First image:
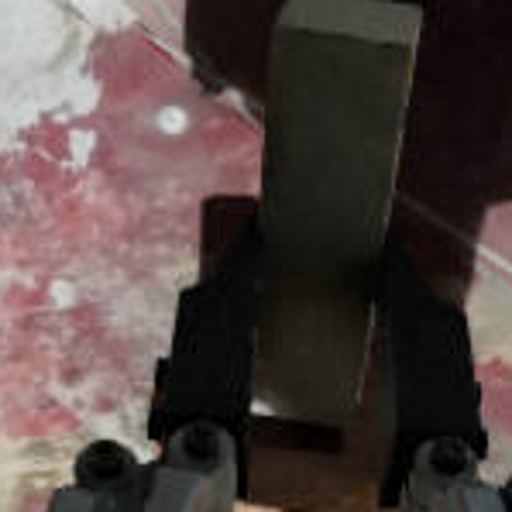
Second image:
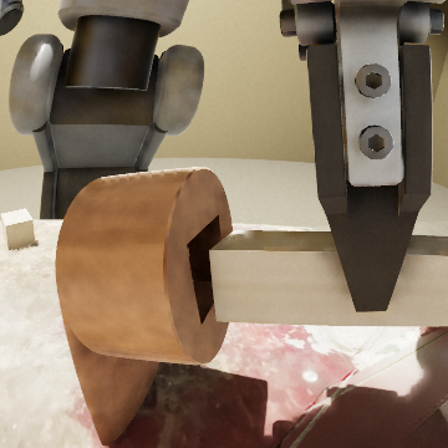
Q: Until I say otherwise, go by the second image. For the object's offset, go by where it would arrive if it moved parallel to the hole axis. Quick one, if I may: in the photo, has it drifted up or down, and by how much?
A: Down, 1.8 mm

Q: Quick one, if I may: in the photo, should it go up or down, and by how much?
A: Up, 1.8 mm

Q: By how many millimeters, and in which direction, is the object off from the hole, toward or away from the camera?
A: 4.9 mm toward the camera
